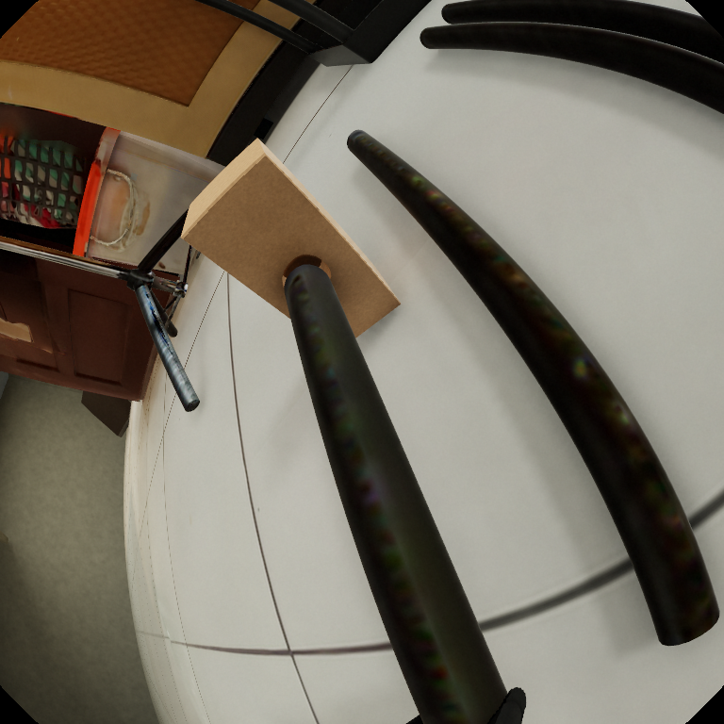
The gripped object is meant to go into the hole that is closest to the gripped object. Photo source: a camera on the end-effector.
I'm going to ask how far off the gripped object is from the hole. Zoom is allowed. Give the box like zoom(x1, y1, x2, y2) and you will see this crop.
zoom(180, 240, 410, 470)
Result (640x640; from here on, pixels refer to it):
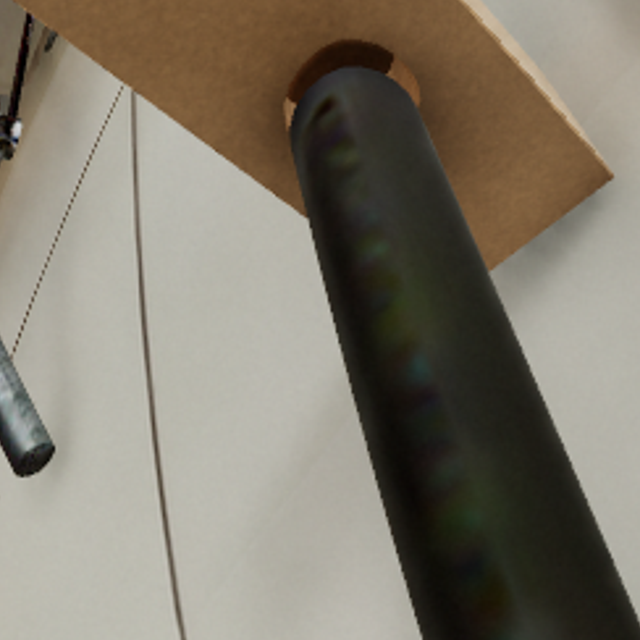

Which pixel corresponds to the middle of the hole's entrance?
(349, 103)

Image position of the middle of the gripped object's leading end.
(351, 125)

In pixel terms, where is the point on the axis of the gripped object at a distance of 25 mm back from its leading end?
(392, 245)

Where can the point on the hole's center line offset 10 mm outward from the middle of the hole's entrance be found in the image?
(366, 144)

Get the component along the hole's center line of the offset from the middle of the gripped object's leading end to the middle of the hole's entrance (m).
0.001

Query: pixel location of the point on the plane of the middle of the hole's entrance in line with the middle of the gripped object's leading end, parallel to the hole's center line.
(350, 120)

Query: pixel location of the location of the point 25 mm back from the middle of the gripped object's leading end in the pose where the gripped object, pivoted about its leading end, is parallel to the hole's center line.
(397, 243)

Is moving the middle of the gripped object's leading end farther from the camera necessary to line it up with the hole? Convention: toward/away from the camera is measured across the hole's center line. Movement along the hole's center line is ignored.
No

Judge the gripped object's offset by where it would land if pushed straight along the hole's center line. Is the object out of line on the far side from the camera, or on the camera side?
On the far side from the camera, 3 mm.

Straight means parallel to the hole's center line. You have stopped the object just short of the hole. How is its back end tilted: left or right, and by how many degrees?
Left, 2°

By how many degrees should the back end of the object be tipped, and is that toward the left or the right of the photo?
2°, toward the right.
